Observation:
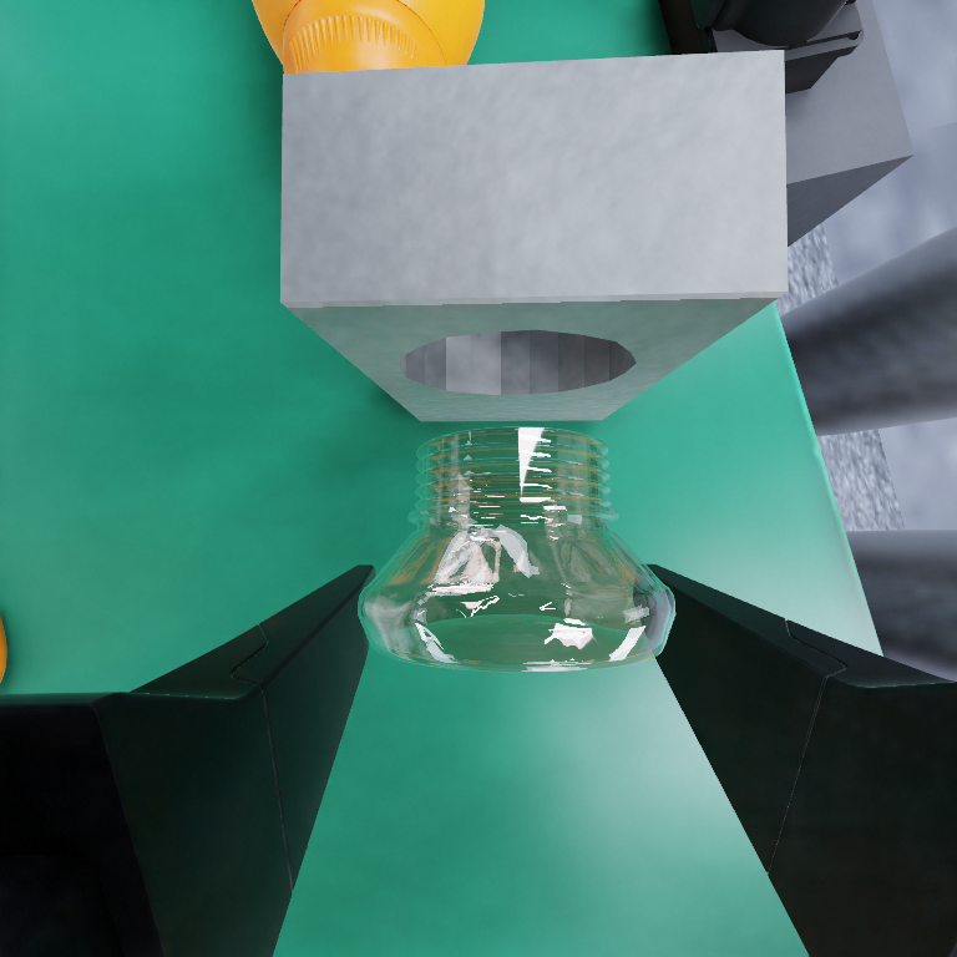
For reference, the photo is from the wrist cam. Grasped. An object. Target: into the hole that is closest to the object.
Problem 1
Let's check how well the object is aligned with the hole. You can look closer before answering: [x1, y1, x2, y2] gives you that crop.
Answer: [230, 260, 700, 730]
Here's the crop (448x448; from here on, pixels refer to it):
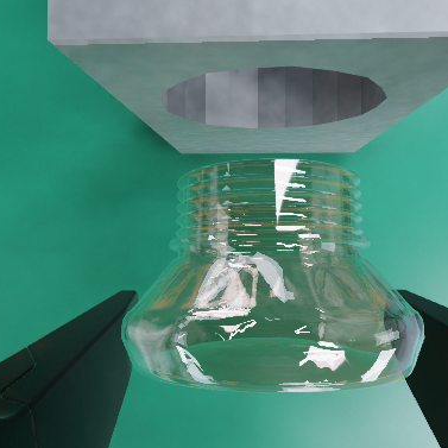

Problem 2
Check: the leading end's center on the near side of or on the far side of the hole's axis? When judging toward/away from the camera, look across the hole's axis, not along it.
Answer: Near side

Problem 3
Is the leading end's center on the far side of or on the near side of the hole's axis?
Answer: Near side

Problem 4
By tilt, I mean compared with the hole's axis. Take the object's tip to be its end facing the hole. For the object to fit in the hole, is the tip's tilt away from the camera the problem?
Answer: Yes

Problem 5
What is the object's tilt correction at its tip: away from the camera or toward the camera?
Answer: The tip needs 10° toward the camera.

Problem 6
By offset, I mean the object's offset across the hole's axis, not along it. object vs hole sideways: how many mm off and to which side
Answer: 0.8 mm, left

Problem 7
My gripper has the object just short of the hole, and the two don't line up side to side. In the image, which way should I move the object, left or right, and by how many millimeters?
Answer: Right, 0.8 mm

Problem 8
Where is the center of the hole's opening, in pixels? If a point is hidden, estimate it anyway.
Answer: [270, 105]

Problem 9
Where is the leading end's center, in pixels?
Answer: [267, 183]

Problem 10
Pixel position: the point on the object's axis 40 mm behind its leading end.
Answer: [269, 354]

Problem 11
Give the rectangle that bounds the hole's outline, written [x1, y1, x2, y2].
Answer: [161, 66, 385, 128]

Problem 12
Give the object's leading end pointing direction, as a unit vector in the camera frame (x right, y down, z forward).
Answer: [0.00, -0.98, 0.20]

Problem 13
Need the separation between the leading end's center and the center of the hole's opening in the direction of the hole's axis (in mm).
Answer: 20.5 mm

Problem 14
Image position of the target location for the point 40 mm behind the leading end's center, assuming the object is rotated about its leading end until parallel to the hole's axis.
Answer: [267, 347]

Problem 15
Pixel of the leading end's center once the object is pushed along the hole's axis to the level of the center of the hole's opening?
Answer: [267, 101]
